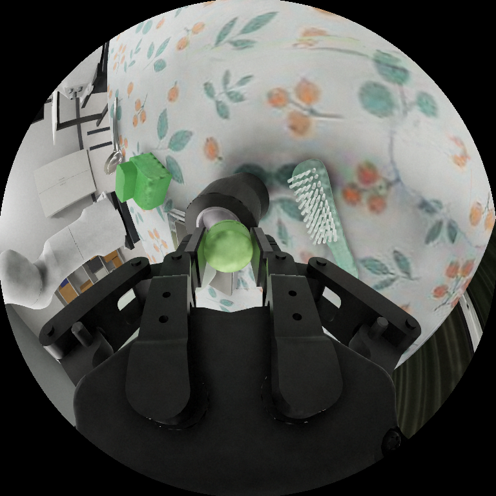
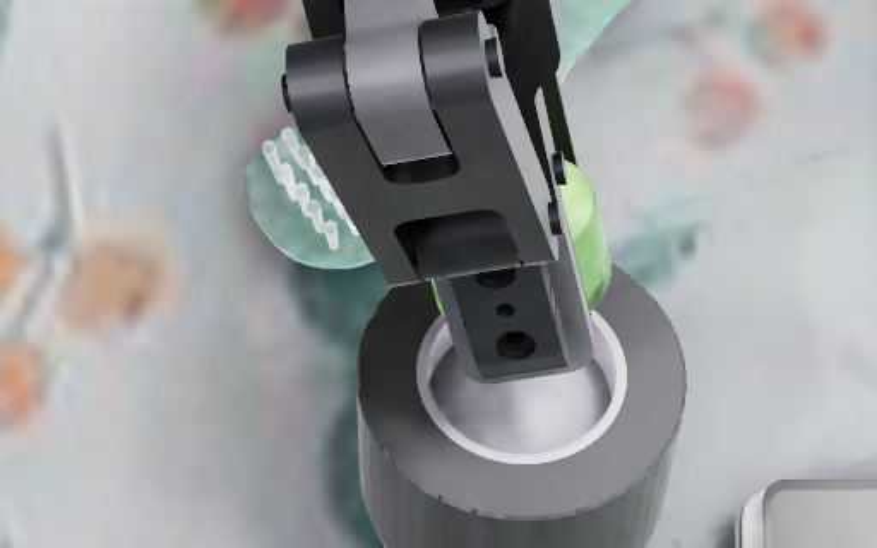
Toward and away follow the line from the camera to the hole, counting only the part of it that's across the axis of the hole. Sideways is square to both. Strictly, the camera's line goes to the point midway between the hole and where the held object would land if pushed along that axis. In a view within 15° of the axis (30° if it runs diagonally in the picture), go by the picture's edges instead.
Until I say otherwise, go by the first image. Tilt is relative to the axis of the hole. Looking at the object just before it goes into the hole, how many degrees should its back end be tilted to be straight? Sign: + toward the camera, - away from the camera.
-16°

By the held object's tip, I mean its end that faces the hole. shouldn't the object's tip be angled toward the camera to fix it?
yes

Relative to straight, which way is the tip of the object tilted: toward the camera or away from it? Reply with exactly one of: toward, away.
away

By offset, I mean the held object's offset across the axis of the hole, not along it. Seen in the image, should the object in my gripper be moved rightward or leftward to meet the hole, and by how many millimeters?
Leftward, 10 mm

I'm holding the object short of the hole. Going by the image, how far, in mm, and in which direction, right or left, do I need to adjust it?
10 mm, left

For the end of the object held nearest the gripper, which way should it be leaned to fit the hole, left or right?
left

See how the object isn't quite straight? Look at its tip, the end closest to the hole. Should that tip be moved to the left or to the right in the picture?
Right

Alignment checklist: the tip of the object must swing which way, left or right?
right
